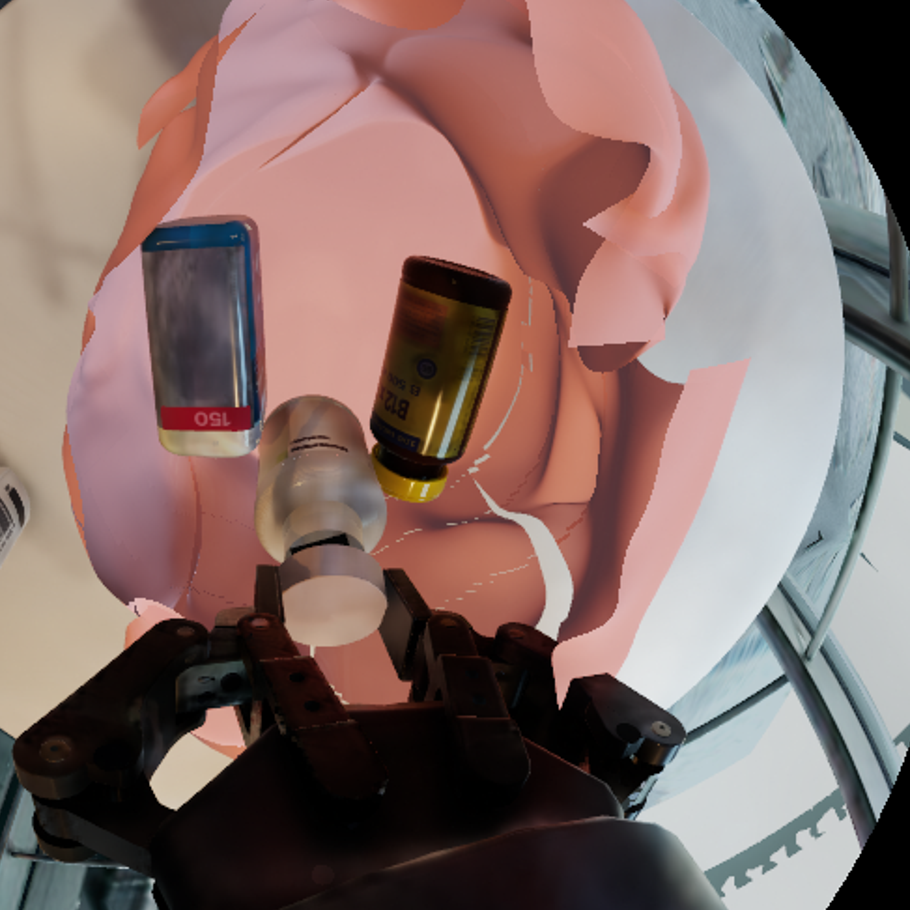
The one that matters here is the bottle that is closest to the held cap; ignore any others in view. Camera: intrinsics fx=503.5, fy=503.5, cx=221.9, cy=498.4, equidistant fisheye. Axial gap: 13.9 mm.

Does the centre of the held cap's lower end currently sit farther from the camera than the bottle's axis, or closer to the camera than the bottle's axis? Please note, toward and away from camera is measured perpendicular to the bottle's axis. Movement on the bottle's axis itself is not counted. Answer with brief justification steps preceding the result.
Leading end at (327, 584), bottle at (325, 561)
Gap along the axis ≈ 13.9 mm
Pushed straight on, it lands at (325, 557)
Its miss has a component of 3.9 px closer to the camera
Scale that way ≈ 2.03 px/mm
Offset = 3.9 / 2.03 = 1.9 mm
Final answer: Closer
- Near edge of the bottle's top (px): (321, 529)
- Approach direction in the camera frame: [0.09, -0.57, 0.82]
